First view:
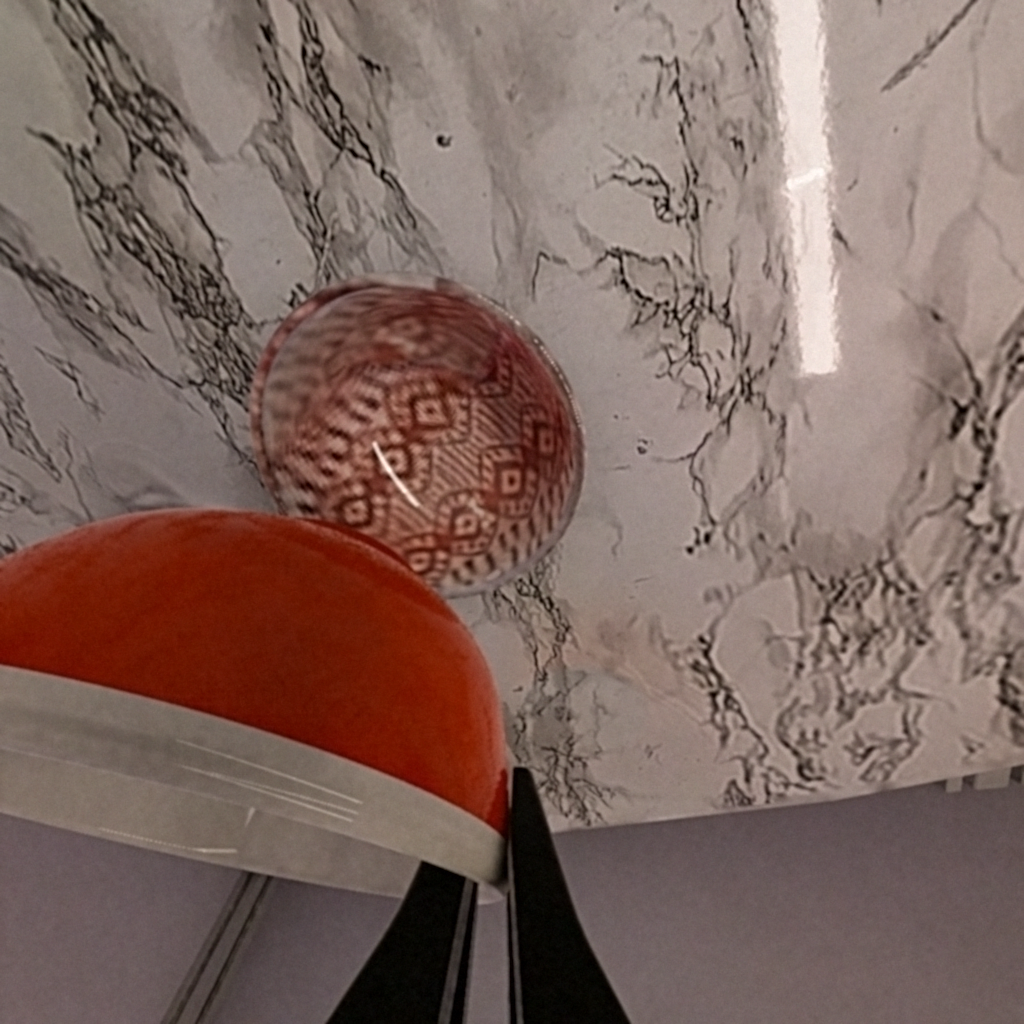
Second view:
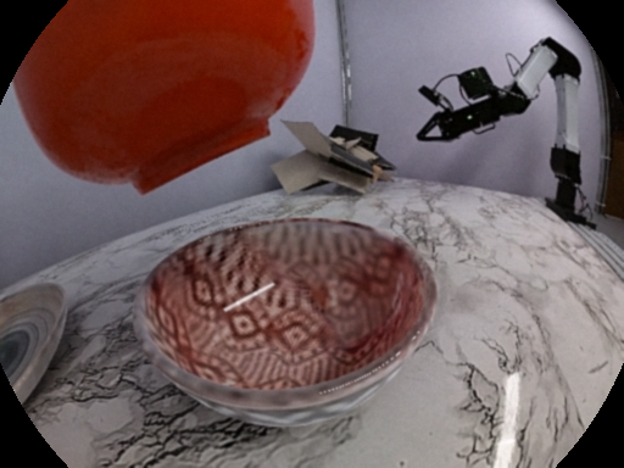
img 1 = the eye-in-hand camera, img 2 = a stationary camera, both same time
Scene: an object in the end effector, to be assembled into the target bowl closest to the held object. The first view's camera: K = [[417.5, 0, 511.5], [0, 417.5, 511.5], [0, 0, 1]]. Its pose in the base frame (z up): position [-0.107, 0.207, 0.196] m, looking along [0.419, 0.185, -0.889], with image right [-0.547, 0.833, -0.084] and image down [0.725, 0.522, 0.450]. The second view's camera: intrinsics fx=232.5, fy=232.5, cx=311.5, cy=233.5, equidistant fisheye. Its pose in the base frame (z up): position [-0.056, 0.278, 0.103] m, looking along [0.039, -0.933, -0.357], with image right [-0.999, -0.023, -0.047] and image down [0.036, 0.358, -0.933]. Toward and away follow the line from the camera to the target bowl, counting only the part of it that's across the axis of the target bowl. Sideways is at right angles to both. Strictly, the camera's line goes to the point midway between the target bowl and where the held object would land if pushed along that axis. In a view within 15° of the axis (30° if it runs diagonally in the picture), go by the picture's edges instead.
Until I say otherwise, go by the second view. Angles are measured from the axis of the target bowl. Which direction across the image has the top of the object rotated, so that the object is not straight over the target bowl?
Left
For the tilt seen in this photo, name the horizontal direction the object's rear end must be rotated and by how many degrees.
Right, 16.3°
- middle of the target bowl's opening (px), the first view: (415,466)
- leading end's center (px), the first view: (339,582)
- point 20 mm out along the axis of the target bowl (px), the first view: (396,488)
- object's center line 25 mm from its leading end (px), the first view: (295,662)
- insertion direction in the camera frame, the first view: [0.08, -0.45, 0.89]
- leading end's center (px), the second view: (204,163)
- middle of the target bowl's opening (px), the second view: (279,261)
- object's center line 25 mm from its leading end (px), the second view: (181,104)
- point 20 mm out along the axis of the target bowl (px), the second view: (273,212)
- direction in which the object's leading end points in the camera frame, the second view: [0.31, 0.85, 0.43]
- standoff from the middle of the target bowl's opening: 40.8 mm
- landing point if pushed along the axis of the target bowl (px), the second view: (221,262)
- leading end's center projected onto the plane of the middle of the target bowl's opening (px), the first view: (387,517)
